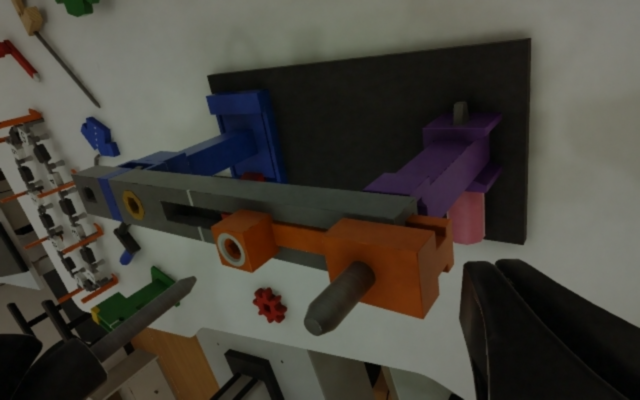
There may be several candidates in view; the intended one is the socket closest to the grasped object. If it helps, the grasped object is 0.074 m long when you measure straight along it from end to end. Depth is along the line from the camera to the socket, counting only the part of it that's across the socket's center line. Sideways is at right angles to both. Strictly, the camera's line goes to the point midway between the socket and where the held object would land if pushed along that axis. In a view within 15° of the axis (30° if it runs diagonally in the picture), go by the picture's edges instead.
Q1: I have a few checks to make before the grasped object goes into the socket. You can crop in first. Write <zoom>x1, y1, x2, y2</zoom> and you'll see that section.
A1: <zoom>110, 190, 270, 350</zoom>
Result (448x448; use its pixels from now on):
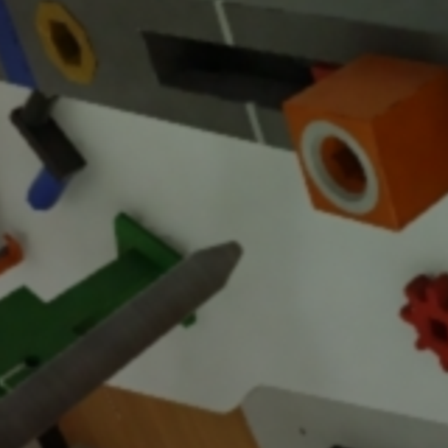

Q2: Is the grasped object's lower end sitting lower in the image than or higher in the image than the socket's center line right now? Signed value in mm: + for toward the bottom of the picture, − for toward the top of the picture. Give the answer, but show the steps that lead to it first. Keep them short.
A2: Leading end at (239, 246), socket at (338, 168)
Gap along the axis ≈ 19.0 mm
Pushed straight in, it lands at (343, 174)
Its miss has a component of 7.8 px toward the bottom of the picture
Scale that way ≈ 7.06 px/mm
Offset = 7.8 / 7.06 = 1.1 mm
Answer: +1.1

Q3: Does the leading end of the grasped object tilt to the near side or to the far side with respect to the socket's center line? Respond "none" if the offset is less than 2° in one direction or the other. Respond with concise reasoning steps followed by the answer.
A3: Leading end at (239, 246)
30 mm back along its center line: (33, 406)
If it were straight, that would be at (30, 389)
The difference has a component of 8.5 px to the far side
At about 2.87 px/mm, that's 8.5 / 2.87 = 3.0 mm
Its rear end leans asin(3.0 / 30) = 6° that way, so its leading end points to the near side
Answer: Near side

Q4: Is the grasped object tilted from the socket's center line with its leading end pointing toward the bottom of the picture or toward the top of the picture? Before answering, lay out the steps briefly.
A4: Leading end at (239, 246)
30 mm back along its center line: (33, 406)
If it were straight, that would be at (30, 389)
The difference has a component of 15.8 px toward the bottom of the picture
At about 8.85 px/mm, that's 15.8 / 8.85 = 1.8 mm
Its rear end leans asin(1.8 / 30) = 3° that way, so its leading end points toward the top of the picture
Answer: Up
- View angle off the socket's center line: 58°
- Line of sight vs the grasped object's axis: 69°
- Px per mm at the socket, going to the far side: 3.9
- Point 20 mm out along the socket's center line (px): (227, 243)
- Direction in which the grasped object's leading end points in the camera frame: [0.59, -0.49, 0.64]
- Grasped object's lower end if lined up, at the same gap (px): (233, 239)
